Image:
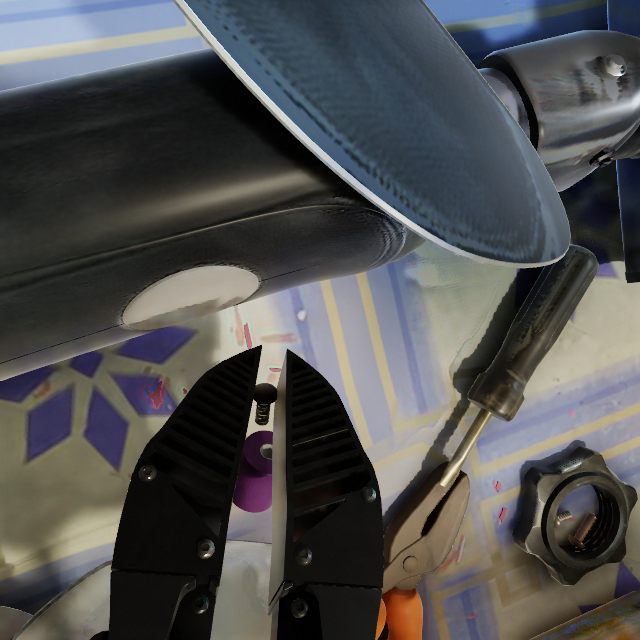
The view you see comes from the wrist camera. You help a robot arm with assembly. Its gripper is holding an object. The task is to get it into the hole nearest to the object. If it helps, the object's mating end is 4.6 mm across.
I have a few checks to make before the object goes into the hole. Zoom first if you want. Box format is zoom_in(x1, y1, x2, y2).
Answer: zoom_in(170, 370, 310, 510)
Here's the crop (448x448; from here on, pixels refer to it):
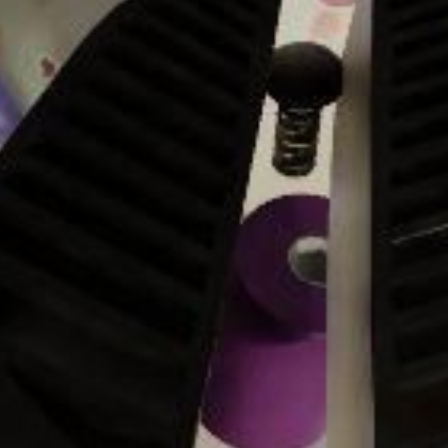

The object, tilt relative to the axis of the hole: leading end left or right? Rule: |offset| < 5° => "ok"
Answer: right

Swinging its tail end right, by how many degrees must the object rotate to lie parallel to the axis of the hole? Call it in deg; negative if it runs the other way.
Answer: 11

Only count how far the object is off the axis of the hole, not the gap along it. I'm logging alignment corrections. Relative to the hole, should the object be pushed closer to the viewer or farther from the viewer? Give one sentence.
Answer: It should be pushed farther from the viewer.

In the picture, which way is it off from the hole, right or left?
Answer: left
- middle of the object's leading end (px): [292, 174]
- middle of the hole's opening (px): [317, 260]
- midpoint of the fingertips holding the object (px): [314, 19]
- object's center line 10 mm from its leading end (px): [300, 105]
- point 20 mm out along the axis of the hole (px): [371, 141]
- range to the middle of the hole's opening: 18.6 cm
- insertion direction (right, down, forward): [-0.33, 0.77, 0.55]
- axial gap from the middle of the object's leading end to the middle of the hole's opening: 15.8 mm
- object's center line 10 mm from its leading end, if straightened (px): [319, 109]
